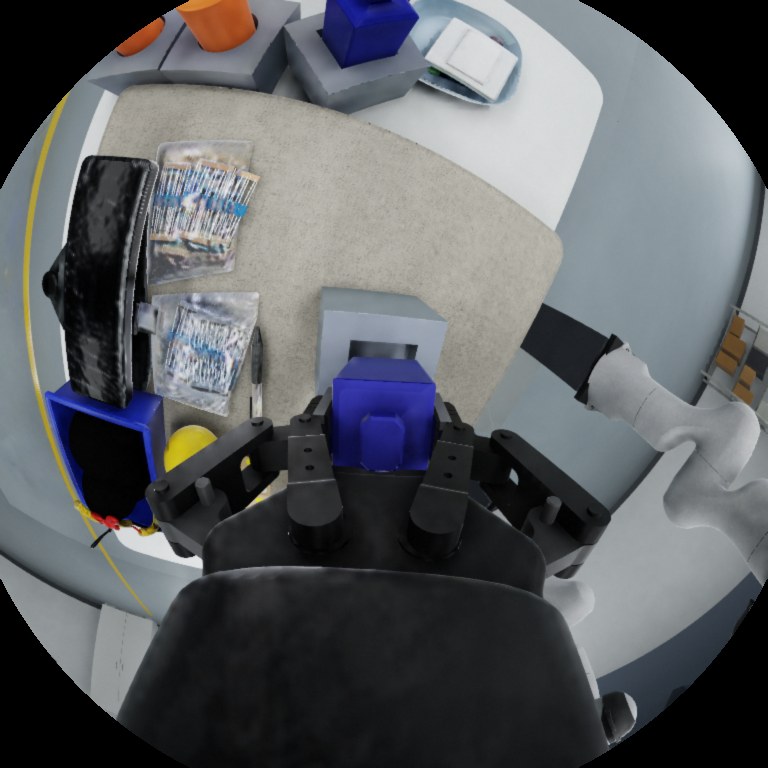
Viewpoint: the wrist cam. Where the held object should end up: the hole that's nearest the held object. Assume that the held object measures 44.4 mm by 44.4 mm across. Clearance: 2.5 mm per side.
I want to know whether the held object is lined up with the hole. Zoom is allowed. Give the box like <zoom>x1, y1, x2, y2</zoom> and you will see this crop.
<zoom>210, 250, 500, 540</zoom>
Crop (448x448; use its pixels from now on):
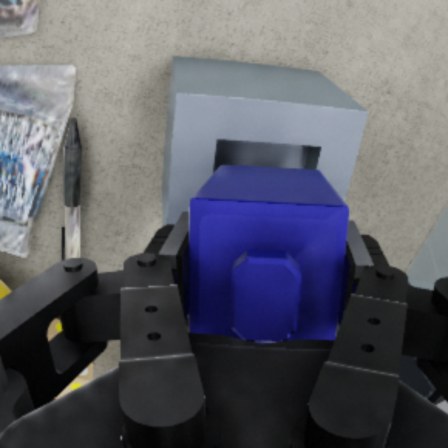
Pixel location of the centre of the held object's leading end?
(267, 216)
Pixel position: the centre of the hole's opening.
(262, 190)
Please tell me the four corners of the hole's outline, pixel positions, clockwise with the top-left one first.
(216, 138), (321, 146), (301, 234), (205, 233)
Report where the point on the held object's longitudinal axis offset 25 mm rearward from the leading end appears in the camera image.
(267, 230)
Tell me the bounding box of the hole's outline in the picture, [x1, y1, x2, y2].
[205, 138, 321, 234]
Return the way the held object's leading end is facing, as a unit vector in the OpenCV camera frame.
[0.01, -0.21, 0.98]
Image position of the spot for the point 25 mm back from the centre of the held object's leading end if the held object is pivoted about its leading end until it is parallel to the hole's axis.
(281, 248)
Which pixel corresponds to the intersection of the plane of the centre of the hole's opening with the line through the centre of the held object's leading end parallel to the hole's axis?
(260, 197)
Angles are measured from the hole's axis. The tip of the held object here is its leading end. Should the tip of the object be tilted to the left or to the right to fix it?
The tip should be tilted to the left.
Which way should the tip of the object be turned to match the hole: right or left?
Left
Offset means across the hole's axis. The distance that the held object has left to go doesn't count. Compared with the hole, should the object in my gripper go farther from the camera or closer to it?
It should go closer to the camera.
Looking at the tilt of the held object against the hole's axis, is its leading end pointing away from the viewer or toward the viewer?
away
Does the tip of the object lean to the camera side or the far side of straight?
It leans to the far side, by 23°.
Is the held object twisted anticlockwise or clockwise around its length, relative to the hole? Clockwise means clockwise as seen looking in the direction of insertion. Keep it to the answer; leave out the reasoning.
anticlockwise
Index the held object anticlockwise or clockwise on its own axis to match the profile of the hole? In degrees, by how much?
4 degrees clockwise
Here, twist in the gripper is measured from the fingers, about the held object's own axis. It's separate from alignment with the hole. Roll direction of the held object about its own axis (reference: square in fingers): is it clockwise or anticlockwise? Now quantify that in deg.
0 degrees
